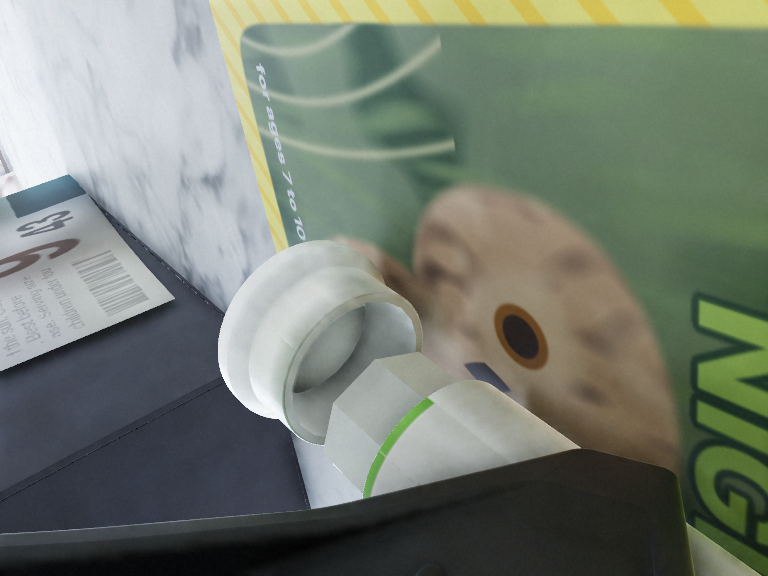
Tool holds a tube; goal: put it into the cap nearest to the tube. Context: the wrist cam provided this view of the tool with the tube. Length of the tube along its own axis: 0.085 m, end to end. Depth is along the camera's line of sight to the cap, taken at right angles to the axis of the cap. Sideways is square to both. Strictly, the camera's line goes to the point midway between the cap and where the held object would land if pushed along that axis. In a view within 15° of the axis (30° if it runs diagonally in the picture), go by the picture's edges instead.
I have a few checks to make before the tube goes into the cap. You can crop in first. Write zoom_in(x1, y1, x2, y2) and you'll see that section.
zoom_in(220, 260, 510, 550)
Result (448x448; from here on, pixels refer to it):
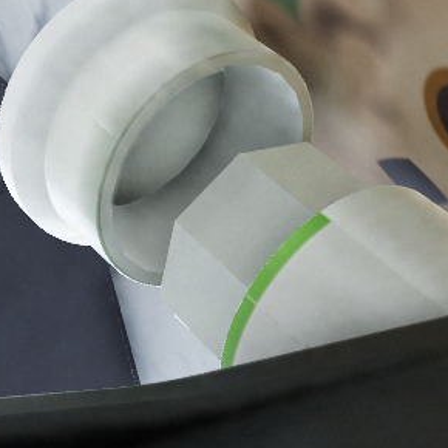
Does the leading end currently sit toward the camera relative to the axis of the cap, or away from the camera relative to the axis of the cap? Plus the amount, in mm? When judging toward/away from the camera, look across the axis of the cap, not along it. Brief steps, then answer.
Leading end at [251, 238], cap at [212, 171]
Gap along the axis ≈ 6.0 mm
Pushed straight in, it lands at [218, 210]
Its miss has a component of 29.1 px away from the camera
Scale that way ≈ 5.94 px/mm
Offset = 29.1 / 5.94 = 4.9 mm
Final answer: Away, 4.9 mm
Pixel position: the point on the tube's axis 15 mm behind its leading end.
[343, 318]
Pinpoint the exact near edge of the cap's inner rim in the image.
[148, 117]
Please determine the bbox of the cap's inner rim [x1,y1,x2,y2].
[113, 64, 301, 274]
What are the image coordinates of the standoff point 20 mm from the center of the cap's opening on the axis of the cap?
[336, 270]
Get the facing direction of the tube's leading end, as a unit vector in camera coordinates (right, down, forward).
[-0.60, -0.41, 0.69]
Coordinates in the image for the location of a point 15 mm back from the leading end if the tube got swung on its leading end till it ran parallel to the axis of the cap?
[345, 317]
